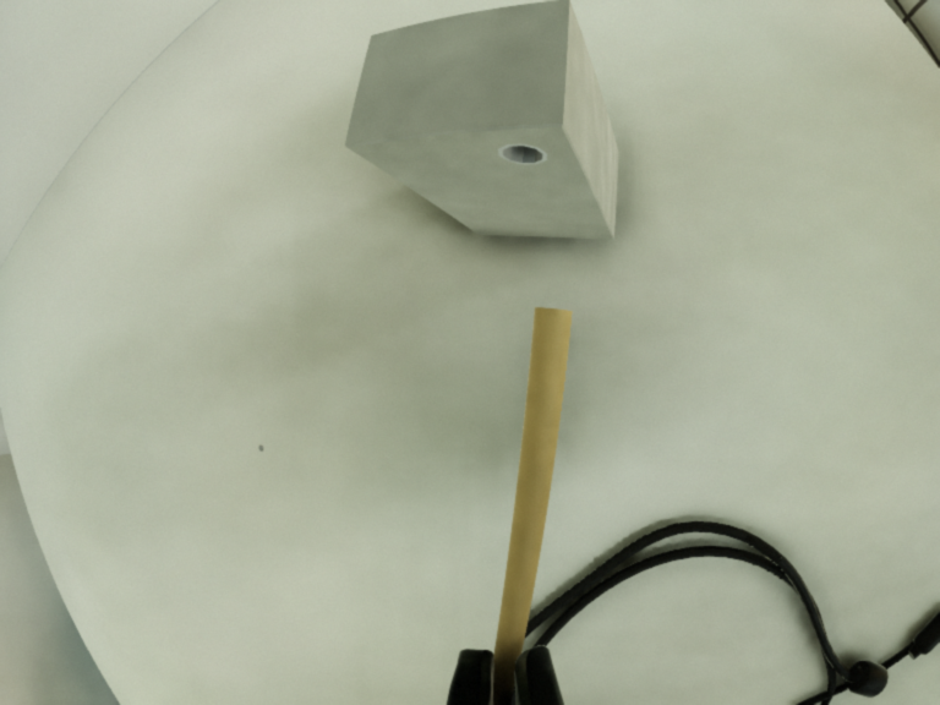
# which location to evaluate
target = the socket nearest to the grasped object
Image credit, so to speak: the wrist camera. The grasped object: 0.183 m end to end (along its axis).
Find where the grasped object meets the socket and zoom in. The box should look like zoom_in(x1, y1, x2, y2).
zoom_in(360, 0, 850, 490)
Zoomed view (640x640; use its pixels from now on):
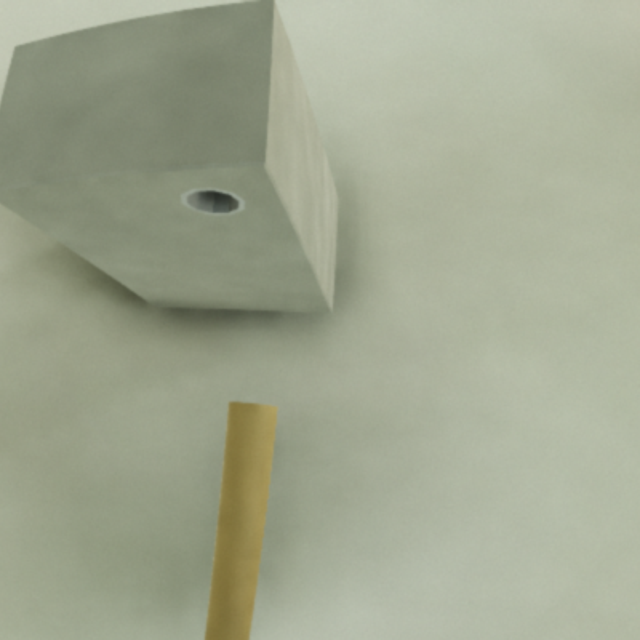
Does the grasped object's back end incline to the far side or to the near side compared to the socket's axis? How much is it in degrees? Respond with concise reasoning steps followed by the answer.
Leading end at x=252, y=404
30 mm back along its center line: x=228, y=623
If it were straight, that would be at x=224, y=626
The difference has a component of 2.9 px to the far side
At about 1.85 px/mm, that's 2.9 / 1.85 = 1.6 mm
Its back end leans asin(1.6 / 30) = 3° that way, so its leading end points to the near side
Answer: 3° to the far side
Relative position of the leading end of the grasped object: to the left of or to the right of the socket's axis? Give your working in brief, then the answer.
Leading end at x=252, y=404, socket at x=212, y=202
Gap along the axis ≈ 28.7 mm
Pushed straight in, it lands at x=270, y=205
Its miss has a component of 58.2 px right
Scale that way ≈ 7.05 px/mm
Offset = 58.2 / 7.05 = 8.3 mm
Answer: right
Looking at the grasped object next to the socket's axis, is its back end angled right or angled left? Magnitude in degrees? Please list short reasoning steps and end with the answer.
Leading end at x=252, y=404
30 mm back along its center line: x=228, y=623
If it were straight, that would be at x=224, y=626
The difference has a component of 4.5 px right
At about 7.3 px/mm, that's 4.5 / 7.3 = 0.6 mm
Its back end leans asin(0.6 / 30) = 1° that way, so its leading end points left
Answer: 1° right
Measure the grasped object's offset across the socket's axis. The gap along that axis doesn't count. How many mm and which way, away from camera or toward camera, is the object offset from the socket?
1.0 mm toward the camera.
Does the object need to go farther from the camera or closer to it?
Farther from the camera, by 1.0 mm.
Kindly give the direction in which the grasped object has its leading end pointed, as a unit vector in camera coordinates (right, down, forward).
[0.09, -0.99, -0.05]
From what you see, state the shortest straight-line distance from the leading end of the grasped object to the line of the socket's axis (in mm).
8.3
